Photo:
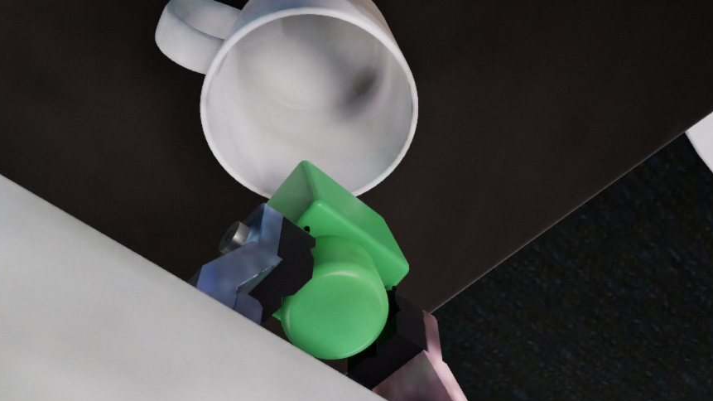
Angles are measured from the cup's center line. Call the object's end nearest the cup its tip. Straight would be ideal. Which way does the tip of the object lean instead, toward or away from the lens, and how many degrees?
Away from the lens, 14°

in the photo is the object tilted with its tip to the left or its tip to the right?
left

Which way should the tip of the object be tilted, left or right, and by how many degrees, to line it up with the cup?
Right, 7 degrees

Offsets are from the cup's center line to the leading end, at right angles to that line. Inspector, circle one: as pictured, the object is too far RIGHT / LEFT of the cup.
Right

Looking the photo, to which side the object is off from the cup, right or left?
Right

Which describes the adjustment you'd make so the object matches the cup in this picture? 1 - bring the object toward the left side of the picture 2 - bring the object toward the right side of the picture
1

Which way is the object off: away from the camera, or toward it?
away

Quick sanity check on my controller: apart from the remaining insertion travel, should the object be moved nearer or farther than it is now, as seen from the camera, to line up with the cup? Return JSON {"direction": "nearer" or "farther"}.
{"direction": "nearer"}
